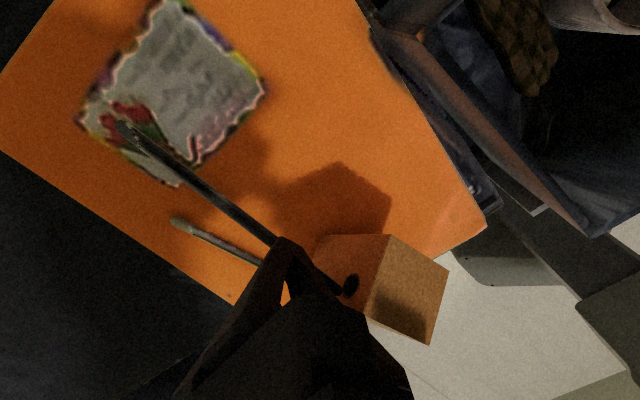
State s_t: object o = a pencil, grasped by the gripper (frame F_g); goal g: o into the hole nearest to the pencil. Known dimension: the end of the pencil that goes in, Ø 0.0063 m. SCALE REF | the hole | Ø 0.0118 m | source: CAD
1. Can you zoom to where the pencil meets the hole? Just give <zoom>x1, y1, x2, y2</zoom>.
<zoom>290, 240, 390, 340</zoom>
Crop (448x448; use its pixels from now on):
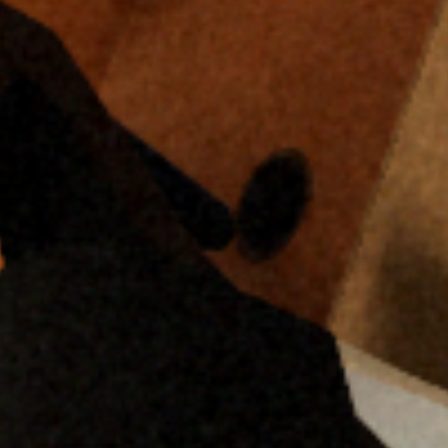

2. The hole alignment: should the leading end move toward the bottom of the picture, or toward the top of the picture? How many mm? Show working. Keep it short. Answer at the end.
Leading end at (227, 238), hole at (272, 203)
Gap along the axis ≈ 2.4 mm
Pushed straight in, it lands at (242, 245)
Its miss has a component of 50.7 px toward the bottom of the picture
Scale that way ≈ 8.79 px/mm
Offset = 50.7 / 8.79 = 5.8 mm
So: up, 5.8 mm

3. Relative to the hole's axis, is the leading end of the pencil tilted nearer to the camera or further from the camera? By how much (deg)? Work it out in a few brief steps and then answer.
If it were straight, the pencil would be seen about 57° from end-on
It's seen about 68° from end-on
Its tail end leans 68 - 57 = 11° further from the camera, so its leading end points nearer to the camera
So: nearer, 11°

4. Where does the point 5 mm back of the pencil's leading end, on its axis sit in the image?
(194, 213)

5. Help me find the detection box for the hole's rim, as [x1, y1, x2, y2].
[238, 155, 307, 253]

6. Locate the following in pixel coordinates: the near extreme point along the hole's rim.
(299, 216)

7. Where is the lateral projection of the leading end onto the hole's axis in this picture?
(256, 196)
